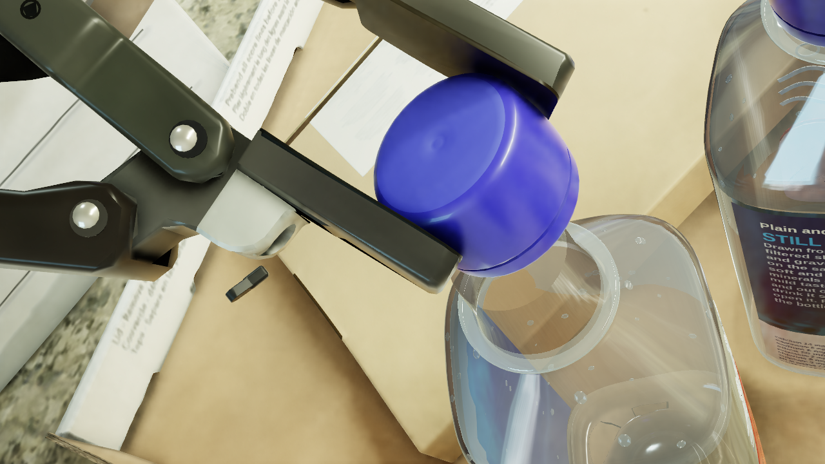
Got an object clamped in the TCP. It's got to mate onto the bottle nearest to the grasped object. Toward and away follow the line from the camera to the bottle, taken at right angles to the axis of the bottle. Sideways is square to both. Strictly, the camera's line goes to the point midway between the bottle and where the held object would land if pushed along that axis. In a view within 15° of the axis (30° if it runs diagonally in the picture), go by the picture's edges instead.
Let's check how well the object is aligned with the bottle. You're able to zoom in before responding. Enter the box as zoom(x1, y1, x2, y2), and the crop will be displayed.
zoom(380, 70, 690, 380)
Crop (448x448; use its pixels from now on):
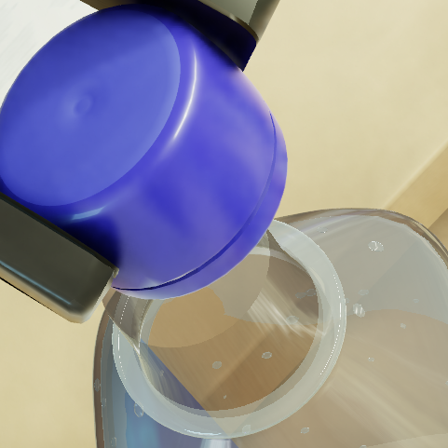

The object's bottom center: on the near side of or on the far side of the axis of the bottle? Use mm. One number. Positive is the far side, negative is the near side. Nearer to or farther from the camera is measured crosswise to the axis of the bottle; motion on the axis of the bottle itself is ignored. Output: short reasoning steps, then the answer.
Bottom at (183, 194), bottle at (181, 263)
Gap along the axis ≈ 7.2 mm
Pushed straight on, it lands at (201, 221)
Its miss has a component of 23.2 px to the far side
Scale that way ≈ 6.6 px/mm
Offset = 23.2 / 6.6 = 3.5 mm
Final answer: 3.5

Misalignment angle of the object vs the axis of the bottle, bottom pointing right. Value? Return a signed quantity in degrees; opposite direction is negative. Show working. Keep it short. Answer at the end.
Bottom at (183, 194)
20 mm back along its center line: (92, 113)
If it were straight, that would be at (125, 107)
The difference has a component of 30.5 px left
At about 9.02 px/mm, that's 30.5 / 9.02 = 3.4 mm
Its tail end leans asin(3.4 / 20) = 10° that way, so its bottom points right
Final answer: 10

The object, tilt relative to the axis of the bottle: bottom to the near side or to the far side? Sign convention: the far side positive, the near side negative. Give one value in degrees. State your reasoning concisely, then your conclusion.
Bottom at (183, 194)
20 mm back along its center line: (92, 113)
If it were straight, that would be at (125, 107)
The difference has a component of 17.2 px to the far side
At about 6.86 px/mm, that's 17.2 / 6.86 = 2.5 mm
Its tail end leans asin(2.5 / 20) = 7° that way, so its bottom points to the near side
Final answer: -7

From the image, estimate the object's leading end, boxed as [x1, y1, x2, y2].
[86, 92, 291, 303]

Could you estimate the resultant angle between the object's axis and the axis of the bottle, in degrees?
12
